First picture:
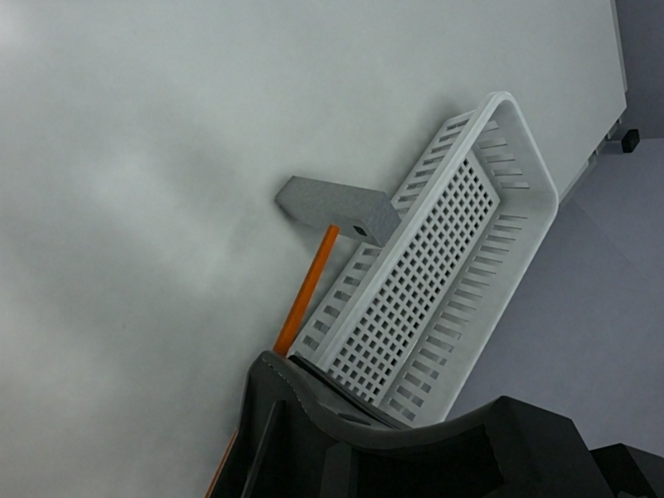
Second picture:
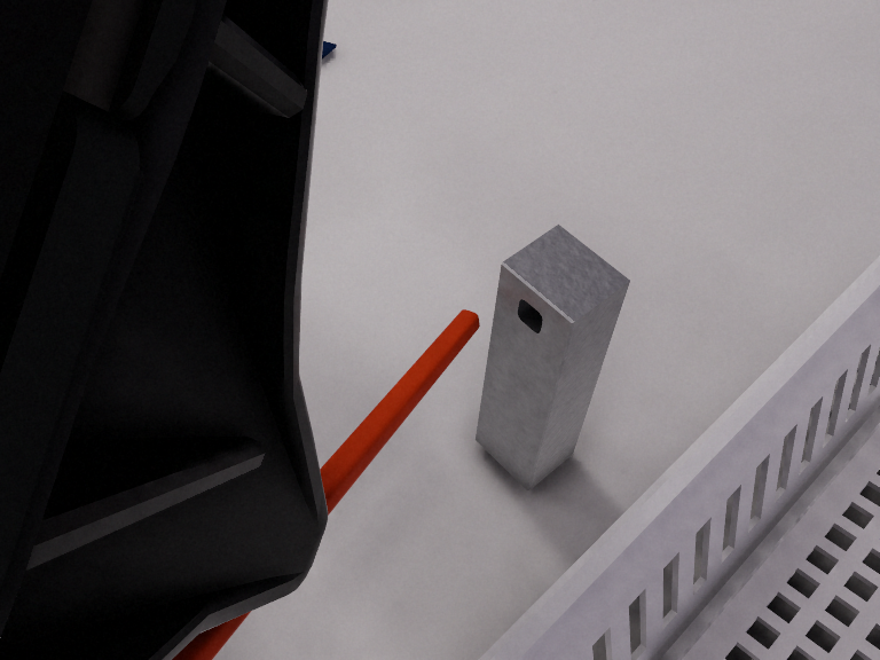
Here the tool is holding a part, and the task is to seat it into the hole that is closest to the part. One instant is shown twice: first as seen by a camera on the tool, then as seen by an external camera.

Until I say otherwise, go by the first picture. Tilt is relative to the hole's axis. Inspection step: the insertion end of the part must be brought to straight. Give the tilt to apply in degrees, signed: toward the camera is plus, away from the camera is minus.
-8°

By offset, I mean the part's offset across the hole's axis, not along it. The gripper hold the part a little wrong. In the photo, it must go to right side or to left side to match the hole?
Right side

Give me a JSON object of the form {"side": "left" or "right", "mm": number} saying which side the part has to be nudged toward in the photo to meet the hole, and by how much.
{"side": "right", "mm": 9.5}

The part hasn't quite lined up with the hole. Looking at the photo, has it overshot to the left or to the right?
It has overshot to the left.

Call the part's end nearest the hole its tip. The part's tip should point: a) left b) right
b

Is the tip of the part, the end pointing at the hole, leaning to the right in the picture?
No

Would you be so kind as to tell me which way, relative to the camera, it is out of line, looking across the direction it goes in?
Toward the camera
